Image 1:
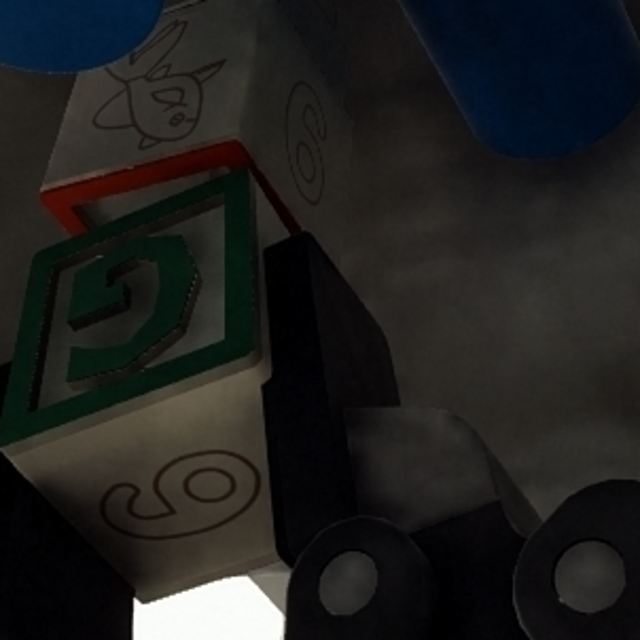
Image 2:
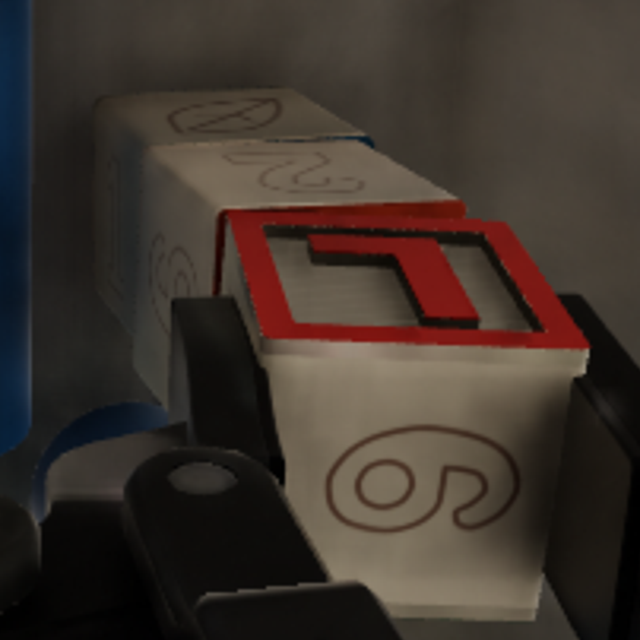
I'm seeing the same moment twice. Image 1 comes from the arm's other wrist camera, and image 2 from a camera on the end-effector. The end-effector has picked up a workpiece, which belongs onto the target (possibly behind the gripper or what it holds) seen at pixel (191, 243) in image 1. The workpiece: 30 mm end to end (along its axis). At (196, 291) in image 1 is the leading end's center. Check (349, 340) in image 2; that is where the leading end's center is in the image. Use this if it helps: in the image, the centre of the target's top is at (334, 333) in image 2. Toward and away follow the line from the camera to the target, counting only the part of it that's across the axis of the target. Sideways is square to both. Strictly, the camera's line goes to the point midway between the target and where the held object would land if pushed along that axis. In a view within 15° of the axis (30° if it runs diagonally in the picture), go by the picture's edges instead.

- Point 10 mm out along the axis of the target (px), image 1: (178, 308)
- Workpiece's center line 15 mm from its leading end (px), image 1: (195, 382)
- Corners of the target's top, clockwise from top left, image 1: (33, 196), (237, 141), (343, 289), (152, 328)
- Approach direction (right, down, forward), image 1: [0.12, -0.68, 0.73]
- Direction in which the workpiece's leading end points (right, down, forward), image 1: [-0.02, -0.52, 0.85]
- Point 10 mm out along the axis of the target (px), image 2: (370, 365)
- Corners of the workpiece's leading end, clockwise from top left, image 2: (226, 209), (505, 219), (464, 463), (203, 454)
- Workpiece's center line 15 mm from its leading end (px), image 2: (374, 409)
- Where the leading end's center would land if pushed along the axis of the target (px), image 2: (327, 320)
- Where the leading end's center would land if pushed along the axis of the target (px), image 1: (204, 249)
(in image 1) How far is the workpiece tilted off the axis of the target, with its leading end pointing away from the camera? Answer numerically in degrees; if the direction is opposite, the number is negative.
12
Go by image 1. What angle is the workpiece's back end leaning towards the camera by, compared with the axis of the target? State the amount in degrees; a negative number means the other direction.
12
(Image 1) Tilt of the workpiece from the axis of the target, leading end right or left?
Left
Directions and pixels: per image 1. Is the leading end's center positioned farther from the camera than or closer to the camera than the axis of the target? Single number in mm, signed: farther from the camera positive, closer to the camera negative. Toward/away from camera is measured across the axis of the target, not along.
0.7
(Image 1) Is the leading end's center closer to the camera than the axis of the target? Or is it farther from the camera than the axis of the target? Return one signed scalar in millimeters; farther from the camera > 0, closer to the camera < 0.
0.7
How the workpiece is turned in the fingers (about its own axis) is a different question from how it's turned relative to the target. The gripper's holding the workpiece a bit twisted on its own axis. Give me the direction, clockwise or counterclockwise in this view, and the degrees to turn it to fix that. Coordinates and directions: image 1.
Counterclockwise, 3°
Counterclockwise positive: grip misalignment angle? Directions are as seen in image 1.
-3°
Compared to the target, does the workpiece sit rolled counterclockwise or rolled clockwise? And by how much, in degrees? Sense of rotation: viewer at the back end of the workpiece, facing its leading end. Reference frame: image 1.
0°
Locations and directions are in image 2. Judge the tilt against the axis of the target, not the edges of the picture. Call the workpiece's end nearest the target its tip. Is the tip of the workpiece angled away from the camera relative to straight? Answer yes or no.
yes
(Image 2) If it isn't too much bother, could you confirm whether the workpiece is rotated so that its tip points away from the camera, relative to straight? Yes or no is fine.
Yes
